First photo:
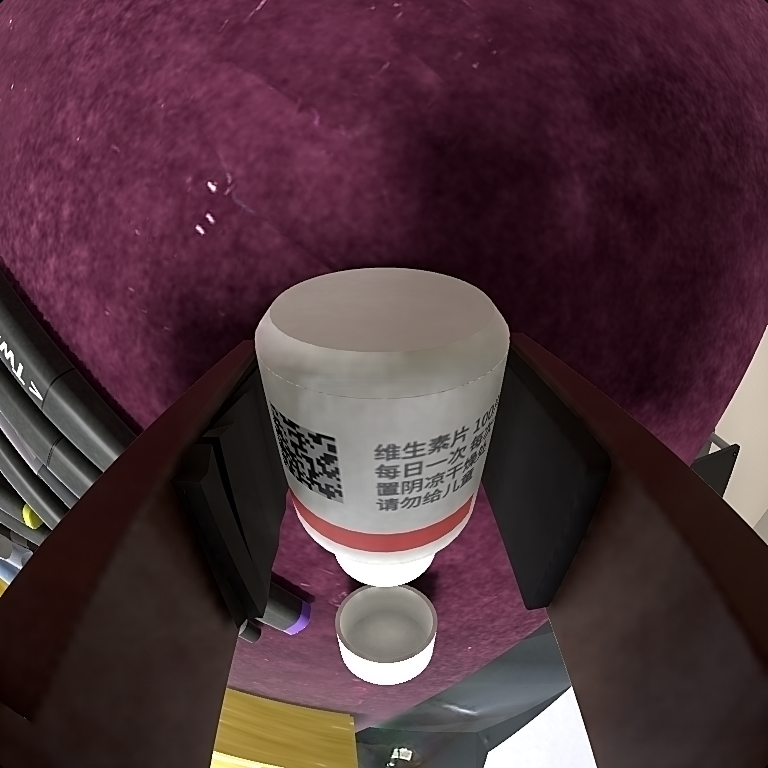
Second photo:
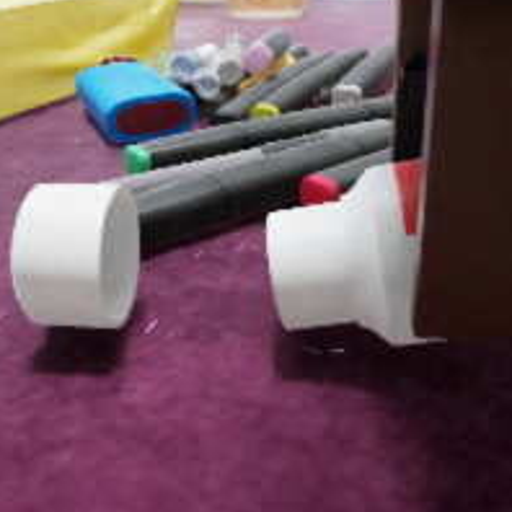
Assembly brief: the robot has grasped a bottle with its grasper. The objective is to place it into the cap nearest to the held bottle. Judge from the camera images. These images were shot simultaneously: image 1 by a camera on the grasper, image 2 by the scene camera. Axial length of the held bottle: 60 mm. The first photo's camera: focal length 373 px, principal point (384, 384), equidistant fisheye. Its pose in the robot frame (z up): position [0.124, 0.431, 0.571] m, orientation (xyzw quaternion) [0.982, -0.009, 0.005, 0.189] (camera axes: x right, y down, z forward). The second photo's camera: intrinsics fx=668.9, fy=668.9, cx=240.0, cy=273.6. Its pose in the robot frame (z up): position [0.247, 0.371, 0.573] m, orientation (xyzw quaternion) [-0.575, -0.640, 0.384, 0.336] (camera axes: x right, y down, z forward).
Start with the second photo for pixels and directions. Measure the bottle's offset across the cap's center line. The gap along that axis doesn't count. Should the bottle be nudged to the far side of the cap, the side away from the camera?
No
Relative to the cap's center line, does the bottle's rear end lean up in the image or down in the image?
up
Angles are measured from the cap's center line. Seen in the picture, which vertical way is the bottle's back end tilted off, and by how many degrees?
Up, 11°
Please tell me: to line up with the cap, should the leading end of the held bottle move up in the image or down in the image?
up
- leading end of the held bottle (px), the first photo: (385, 541)
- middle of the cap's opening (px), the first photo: (386, 619)
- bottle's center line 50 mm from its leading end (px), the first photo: (382, 359)
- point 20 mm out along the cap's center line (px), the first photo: (385, 581)
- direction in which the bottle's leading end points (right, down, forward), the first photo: [0.01, 0.83, 0.56]
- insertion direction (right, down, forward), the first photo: [0.02, 0.93, 0.37]
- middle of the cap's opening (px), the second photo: (121, 257)
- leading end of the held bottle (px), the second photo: (279, 271)
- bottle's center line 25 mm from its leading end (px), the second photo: (401, 253)
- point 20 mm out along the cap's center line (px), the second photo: (213, 261)
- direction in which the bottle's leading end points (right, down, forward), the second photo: [-0.97, 0.14, 0.21]
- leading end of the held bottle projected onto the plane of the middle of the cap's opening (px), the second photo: (121, 264)
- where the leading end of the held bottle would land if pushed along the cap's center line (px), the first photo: (386, 615)
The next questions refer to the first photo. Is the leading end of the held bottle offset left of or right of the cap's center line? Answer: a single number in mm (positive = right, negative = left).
0
